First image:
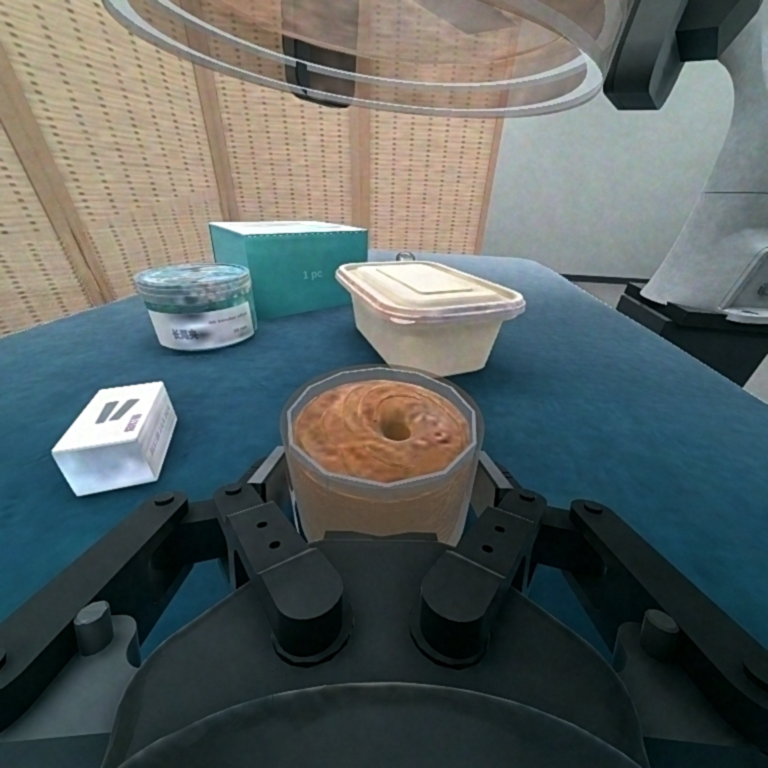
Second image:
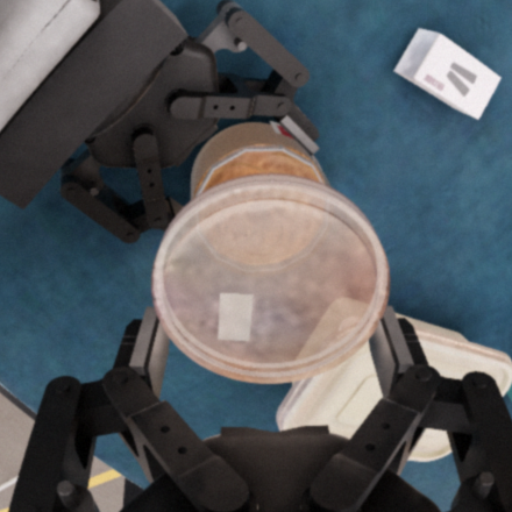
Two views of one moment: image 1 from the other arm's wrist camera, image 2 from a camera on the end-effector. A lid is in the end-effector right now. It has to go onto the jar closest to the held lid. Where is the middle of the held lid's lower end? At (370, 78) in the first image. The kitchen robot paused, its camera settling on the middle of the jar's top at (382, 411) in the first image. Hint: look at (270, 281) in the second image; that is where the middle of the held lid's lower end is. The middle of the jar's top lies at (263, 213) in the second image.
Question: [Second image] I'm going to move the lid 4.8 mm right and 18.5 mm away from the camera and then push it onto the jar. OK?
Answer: No. Swing the lid's tail end 6° right, pivoting on its leading end. Then make that move, and slide it straight on.
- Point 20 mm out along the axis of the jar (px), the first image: (383, 370)
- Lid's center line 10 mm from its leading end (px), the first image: (375, 5)
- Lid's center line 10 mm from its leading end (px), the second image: (271, 296)
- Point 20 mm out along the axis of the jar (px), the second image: (267, 228)
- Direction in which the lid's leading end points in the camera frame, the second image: [-0.06, -0.35, 0.93]
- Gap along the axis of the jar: 98.5 mm
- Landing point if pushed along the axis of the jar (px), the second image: (247, 186)
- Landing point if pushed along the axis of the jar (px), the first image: (368, 440)
